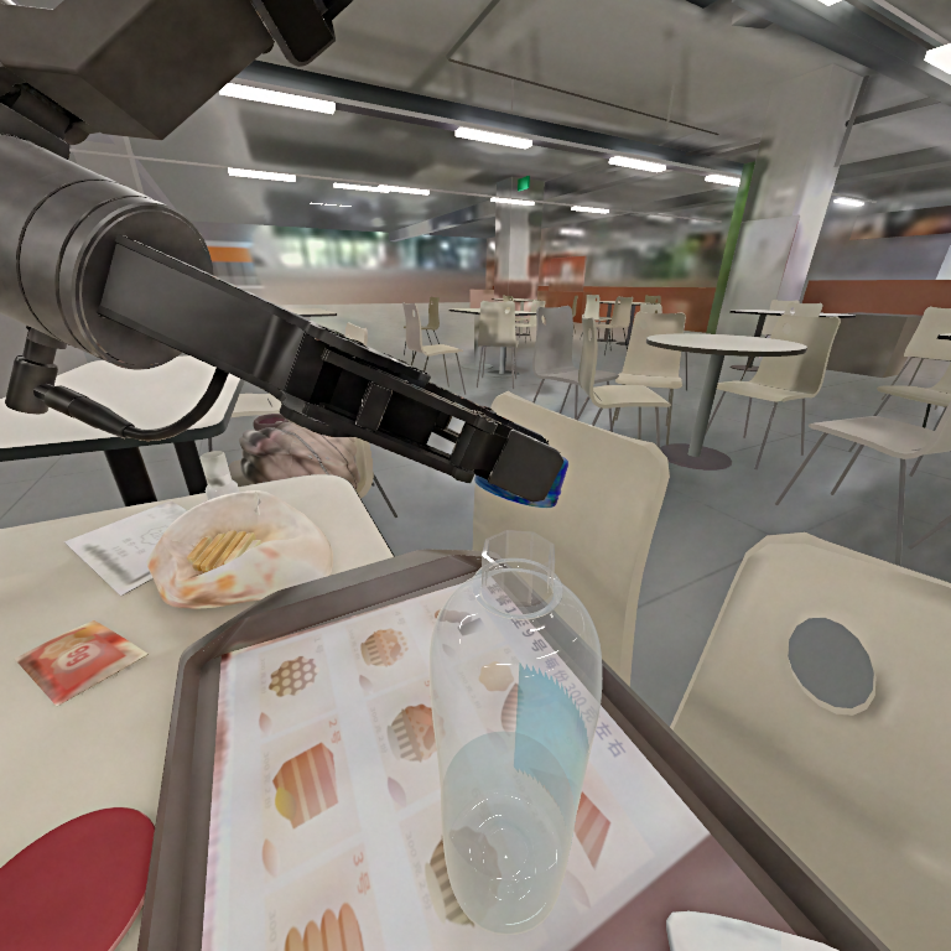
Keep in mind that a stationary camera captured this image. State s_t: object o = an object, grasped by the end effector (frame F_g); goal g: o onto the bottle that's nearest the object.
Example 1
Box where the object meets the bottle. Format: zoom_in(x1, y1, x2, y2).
zoom_in(440, 420, 630, 610)
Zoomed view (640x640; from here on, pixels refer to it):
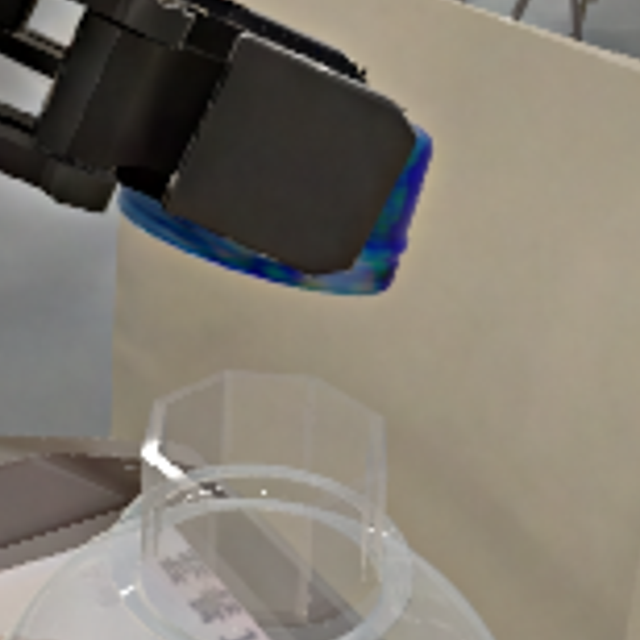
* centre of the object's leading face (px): (252, 242)

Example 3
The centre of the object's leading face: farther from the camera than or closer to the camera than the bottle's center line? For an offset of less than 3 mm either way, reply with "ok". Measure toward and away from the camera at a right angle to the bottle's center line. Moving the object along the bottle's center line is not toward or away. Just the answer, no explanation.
farther

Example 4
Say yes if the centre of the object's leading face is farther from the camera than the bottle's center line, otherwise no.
yes
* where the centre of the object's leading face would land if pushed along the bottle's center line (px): (248, 350)

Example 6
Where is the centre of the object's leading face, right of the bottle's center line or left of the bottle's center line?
left
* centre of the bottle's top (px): (266, 436)
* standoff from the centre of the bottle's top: 13.8 mm
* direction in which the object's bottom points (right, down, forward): [-0.27, 0.94, 0.20]

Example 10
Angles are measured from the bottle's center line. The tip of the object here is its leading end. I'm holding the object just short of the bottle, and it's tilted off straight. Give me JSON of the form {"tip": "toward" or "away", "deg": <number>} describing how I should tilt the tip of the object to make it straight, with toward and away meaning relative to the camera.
{"tip": "away", "deg": 14}

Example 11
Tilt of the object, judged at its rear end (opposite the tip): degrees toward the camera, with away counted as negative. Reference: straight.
-14°
